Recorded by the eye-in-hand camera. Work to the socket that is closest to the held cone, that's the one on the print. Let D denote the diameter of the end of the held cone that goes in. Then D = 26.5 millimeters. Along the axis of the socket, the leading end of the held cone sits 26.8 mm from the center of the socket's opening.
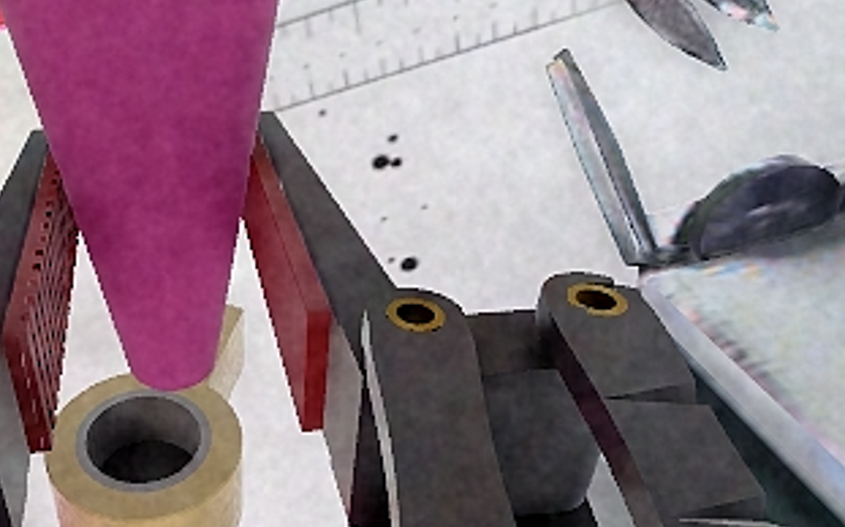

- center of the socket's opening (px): [143, 436]
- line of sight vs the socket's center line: 43°
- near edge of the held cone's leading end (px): [176, 391]
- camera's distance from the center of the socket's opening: 19.3 cm
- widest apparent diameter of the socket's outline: 116 px
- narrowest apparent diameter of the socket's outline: 86 px
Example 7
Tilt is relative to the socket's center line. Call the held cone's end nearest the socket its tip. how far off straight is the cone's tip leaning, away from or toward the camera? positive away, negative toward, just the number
+5°
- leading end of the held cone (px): [172, 357]
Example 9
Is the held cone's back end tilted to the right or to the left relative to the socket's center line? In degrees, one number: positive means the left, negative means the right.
1
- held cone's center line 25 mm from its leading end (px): [164, 278]
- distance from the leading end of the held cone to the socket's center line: 9.3 mm
